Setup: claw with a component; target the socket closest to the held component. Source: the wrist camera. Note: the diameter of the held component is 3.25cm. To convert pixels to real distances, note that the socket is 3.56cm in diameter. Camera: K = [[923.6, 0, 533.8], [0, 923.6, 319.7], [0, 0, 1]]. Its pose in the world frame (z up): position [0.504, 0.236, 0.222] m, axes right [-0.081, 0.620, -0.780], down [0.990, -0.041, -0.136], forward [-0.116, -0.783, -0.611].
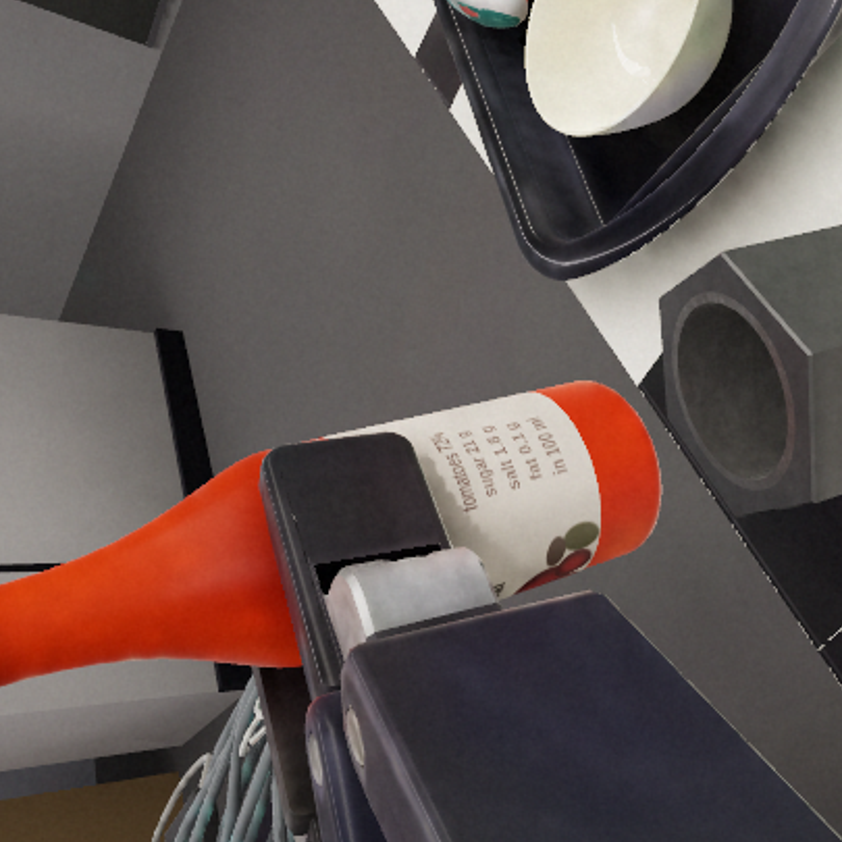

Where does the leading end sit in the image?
[613, 462]
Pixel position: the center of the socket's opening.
[727, 391]
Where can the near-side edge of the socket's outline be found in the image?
[778, 374]
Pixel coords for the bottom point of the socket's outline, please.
[757, 480]
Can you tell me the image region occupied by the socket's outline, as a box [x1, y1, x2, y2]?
[677, 302, 787, 479]
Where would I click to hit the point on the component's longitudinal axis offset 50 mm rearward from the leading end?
[359, 534]
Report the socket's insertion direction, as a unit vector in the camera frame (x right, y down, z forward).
[0.91, -0.21, 0.37]
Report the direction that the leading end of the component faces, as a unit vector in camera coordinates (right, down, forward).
[0.84, -0.15, 0.52]
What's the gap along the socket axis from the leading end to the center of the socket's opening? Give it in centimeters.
2.7 cm
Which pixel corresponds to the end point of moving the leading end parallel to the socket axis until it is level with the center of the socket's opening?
[734, 425]
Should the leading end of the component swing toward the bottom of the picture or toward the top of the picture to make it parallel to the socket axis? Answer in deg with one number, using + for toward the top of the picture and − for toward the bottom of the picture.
1
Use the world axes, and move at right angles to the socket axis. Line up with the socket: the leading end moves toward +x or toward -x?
-x
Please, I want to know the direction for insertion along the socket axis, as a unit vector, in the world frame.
[-0.33, 0.28, -0.90]
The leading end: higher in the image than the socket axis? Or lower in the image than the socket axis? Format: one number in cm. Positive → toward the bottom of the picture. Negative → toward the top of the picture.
0.7
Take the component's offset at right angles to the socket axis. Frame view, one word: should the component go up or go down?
up
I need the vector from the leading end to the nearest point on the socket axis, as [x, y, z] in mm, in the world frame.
[-6.4, -0.4, 2.2]
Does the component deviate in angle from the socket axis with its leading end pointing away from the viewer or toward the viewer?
away
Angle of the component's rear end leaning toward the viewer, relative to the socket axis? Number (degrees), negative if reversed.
10
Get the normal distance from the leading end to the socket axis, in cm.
0.7 cm
